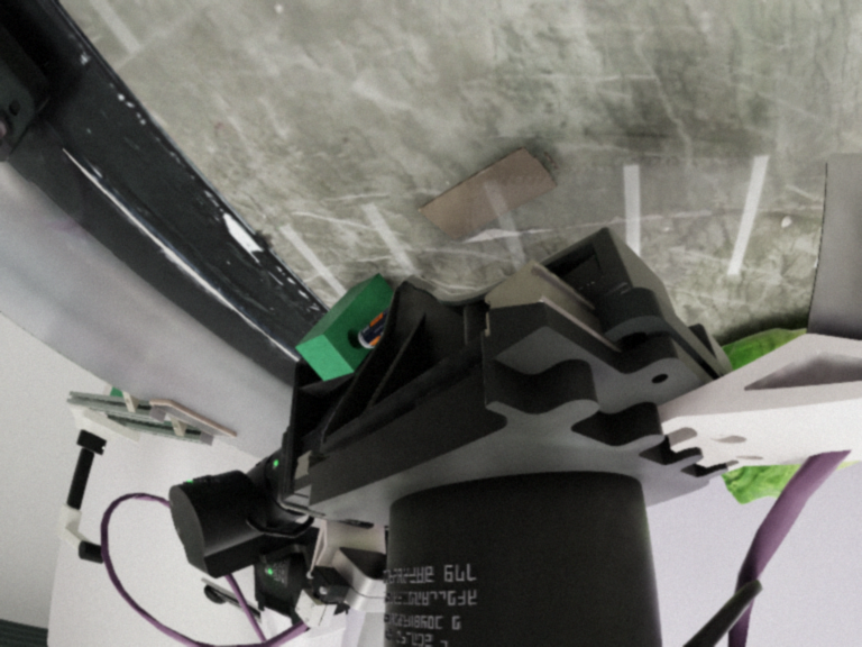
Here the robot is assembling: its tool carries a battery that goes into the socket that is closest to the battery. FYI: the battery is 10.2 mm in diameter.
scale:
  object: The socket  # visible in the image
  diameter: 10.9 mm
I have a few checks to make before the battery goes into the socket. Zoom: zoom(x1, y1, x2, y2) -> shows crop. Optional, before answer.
zoom(310, 280, 430, 400)
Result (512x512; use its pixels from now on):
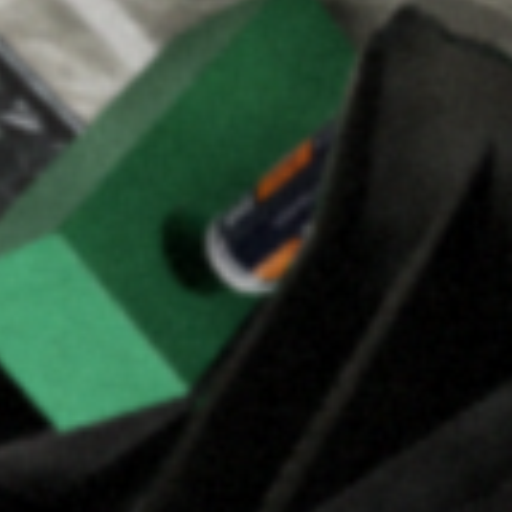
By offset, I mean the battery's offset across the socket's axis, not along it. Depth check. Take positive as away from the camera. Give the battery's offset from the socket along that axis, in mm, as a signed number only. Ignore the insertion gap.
+3.4
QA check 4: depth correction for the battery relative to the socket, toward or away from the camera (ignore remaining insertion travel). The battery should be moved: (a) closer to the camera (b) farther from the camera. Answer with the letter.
a
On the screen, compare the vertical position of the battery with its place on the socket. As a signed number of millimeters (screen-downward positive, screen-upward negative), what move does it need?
-2.1 mm
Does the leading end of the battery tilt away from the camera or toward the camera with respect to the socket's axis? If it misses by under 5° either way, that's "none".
none
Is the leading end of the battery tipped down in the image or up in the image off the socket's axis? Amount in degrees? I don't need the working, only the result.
12° down
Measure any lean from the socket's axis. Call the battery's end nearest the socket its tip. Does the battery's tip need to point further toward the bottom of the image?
No
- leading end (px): [243, 252]
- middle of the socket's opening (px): [200, 248]
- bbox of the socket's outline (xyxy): [161, 201, 239, 296]
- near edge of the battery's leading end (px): [210, 266]
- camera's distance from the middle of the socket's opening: 20.0 cm
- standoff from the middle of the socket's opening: 2.6 mm
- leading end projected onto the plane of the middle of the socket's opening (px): [229, 258]
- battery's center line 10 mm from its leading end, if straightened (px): [302, 230]
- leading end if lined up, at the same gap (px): [215, 242]
